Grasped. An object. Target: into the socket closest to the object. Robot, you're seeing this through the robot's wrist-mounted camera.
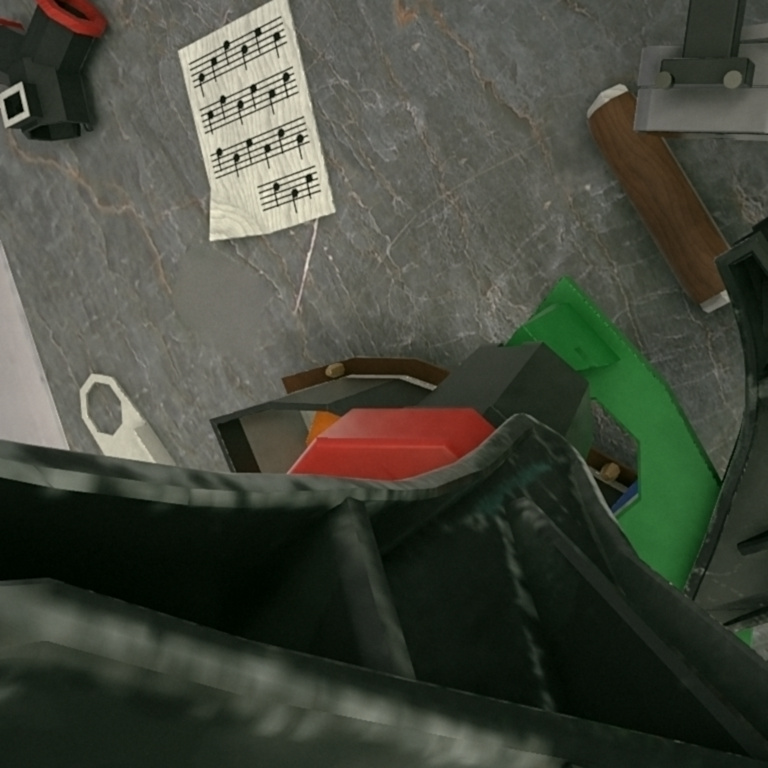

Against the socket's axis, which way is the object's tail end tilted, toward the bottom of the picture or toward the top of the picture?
down

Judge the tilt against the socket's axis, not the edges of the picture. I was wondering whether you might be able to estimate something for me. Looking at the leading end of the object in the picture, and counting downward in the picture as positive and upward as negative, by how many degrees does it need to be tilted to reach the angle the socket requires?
+4°

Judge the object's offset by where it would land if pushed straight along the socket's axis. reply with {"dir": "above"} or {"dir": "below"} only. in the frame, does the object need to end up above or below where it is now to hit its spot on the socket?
{"dir": "below"}

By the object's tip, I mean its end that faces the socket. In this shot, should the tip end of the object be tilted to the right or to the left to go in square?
It should be tilted to the right.

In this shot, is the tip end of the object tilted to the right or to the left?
It's tilted to the left.

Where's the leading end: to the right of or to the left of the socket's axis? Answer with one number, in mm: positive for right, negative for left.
-3.0

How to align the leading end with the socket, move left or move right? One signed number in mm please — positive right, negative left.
3.0

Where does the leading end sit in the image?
[520, 408]

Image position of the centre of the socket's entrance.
[569, 465]

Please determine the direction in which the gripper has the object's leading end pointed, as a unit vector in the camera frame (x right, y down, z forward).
[0.36, -0.28, 0.89]

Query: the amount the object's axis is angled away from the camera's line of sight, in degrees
21 deg

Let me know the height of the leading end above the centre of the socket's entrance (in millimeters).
38.7 mm

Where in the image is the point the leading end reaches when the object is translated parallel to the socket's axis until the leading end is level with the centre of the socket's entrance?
[565, 382]
